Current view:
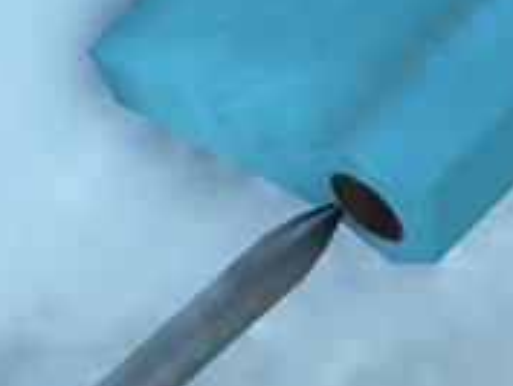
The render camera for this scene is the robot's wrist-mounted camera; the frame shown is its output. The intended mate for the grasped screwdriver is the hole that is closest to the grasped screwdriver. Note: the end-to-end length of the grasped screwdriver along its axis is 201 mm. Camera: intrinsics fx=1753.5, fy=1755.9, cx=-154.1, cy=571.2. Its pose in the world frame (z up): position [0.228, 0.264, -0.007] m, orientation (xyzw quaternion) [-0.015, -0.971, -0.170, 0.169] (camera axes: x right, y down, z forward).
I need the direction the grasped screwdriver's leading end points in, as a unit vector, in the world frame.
[-0.73, -0.68, 0.07]
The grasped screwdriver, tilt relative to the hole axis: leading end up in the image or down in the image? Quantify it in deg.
Down, 2 degrees
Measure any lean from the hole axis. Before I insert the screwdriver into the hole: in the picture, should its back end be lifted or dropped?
Dropped
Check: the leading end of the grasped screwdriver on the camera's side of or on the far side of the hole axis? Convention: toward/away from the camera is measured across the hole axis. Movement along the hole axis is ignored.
Far side
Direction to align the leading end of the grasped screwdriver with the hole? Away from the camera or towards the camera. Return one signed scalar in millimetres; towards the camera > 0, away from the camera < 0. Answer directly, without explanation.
+4.5
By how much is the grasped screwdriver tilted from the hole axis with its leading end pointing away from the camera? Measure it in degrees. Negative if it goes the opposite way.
-4
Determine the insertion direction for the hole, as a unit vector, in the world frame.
[-0.73, -0.68, 0.00]
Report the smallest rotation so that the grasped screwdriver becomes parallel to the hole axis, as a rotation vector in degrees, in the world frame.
[3, -3, 0]
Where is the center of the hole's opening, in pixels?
(366, 208)
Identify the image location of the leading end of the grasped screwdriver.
(338, 207)
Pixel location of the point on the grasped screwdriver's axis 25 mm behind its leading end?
(155, 375)
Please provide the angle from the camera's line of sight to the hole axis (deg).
70 degrees
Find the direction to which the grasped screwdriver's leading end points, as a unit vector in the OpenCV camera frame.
[0.73, -0.68, -0.06]
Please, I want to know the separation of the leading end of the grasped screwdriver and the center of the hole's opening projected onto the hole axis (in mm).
0.3 mm
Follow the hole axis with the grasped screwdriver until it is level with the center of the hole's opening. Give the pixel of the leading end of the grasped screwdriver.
(341, 205)
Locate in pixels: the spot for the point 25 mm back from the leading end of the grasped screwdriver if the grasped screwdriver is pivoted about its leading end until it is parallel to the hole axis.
(164, 380)
